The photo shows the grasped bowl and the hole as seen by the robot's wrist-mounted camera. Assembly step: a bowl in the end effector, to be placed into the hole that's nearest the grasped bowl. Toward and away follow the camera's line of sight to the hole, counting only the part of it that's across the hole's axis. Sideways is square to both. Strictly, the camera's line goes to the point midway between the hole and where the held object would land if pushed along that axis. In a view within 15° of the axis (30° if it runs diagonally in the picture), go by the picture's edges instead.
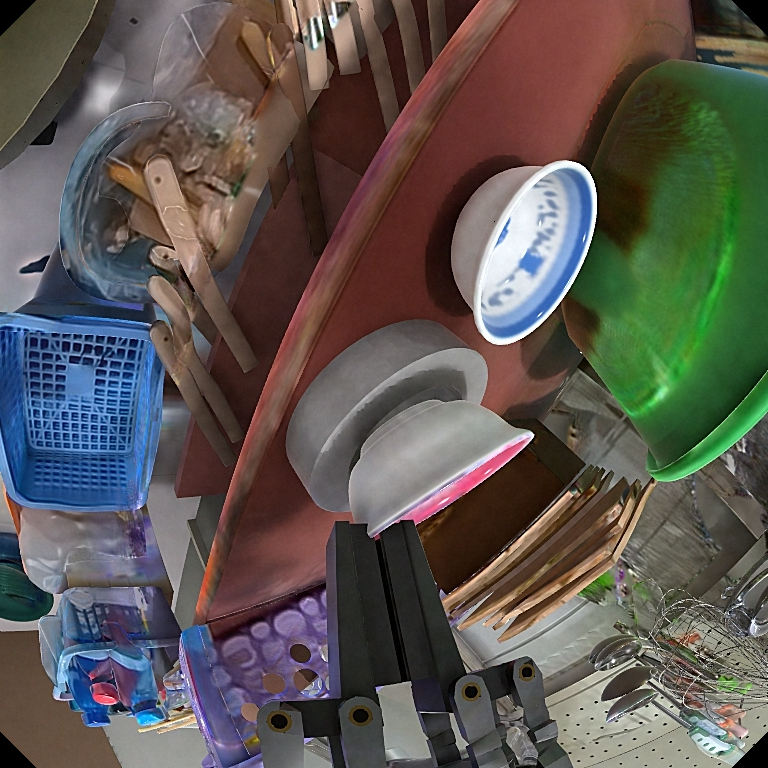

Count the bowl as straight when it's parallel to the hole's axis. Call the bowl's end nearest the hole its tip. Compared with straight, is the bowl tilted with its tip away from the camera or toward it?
It's tilted with its tip toward the camera.
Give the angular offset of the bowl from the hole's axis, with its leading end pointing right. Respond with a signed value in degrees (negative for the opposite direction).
8
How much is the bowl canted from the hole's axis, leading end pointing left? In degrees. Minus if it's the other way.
-8
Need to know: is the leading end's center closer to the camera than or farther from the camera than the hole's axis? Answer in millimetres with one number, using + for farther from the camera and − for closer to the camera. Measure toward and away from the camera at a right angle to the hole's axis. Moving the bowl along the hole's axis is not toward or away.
-31
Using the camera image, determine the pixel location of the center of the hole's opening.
[409, 441]
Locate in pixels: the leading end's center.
[402, 430]
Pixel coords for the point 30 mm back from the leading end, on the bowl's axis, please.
[440, 487]
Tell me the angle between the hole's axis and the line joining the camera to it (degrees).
66°
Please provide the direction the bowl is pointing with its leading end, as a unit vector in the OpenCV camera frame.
[-0.50, -0.75, 0.42]
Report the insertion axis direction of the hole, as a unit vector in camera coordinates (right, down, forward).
[-0.57, -0.61, 0.55]
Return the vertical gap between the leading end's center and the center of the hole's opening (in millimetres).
7 mm
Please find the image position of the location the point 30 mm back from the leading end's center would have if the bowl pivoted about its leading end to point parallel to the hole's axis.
[447, 479]
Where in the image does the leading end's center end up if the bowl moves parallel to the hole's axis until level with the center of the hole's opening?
[392, 418]
